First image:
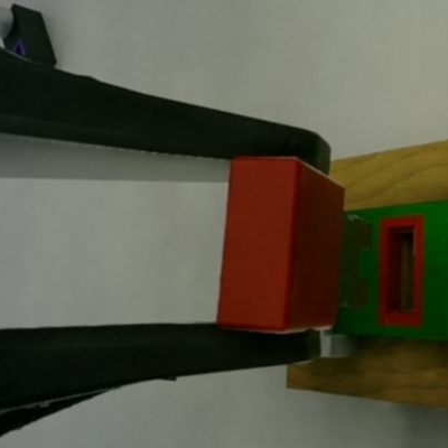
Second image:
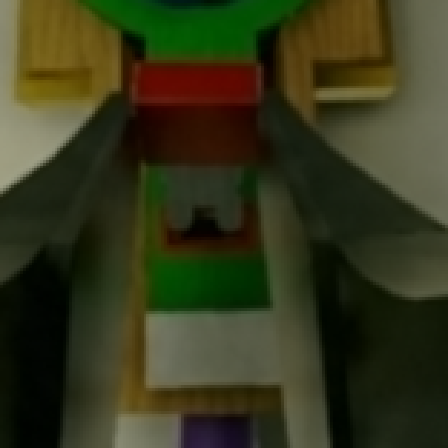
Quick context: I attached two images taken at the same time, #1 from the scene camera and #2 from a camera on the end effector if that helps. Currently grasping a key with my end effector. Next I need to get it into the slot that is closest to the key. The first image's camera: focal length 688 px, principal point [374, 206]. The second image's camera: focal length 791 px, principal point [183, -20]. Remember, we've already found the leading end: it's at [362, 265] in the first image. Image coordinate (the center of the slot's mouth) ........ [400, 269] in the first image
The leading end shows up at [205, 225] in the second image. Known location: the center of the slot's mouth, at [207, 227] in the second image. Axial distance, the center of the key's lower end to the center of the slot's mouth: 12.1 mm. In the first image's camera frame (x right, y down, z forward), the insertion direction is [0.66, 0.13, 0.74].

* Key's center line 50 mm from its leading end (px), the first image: [263, 243]
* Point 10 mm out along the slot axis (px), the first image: [368, 266]
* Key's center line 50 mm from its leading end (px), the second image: [196, 86]
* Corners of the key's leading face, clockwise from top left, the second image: [172, 217], [238, 218], [238, 233], [172, 231]
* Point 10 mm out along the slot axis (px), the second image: [205, 226]
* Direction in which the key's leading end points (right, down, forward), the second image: [0.05, 0.71, 0.71]
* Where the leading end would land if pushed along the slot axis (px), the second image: [206, 225]
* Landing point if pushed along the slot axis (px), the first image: [401, 269]
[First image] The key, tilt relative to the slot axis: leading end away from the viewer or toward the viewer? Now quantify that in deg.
Away, 27°
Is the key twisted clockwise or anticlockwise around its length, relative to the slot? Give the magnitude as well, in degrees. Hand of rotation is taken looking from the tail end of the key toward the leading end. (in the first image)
Clockwise, 3°
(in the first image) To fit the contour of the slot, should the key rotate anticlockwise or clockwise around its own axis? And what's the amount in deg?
Anticlockwise, 3°
